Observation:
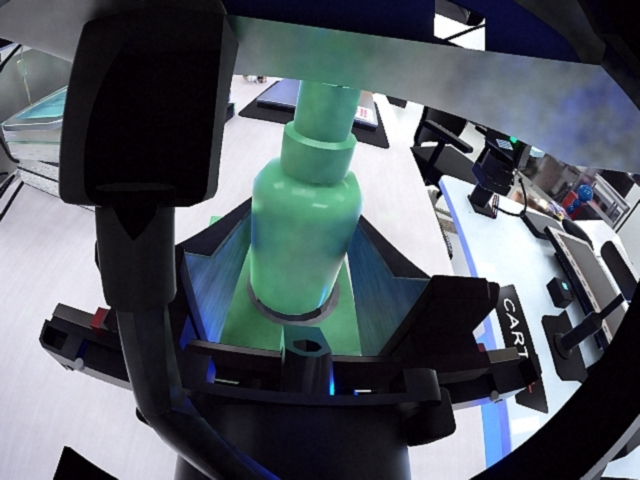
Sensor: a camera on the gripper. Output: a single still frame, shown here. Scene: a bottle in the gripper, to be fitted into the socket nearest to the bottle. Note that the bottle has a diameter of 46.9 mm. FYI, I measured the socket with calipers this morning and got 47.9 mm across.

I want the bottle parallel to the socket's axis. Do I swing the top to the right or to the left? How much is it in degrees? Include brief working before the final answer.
Lower end at (291,281)
50 mm back along its center line: (303,215)
If it were straight, that would be at (304,216)
The difference has a component of 0.4 px to the left
At about 2.21 px/mm, that's 0.4 / 2.21 = 0.2 mm
Its top leans asin(0.2 / 50) = 0° that way
So: 0 degrees
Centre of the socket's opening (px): (293,285)
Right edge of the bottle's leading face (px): (330,288)
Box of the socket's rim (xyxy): [252, 254, 333, 321]
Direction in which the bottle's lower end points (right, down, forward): [-0.19, 0.70, 0.69]
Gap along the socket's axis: 2.5 mm
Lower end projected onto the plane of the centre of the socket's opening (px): (290,283)
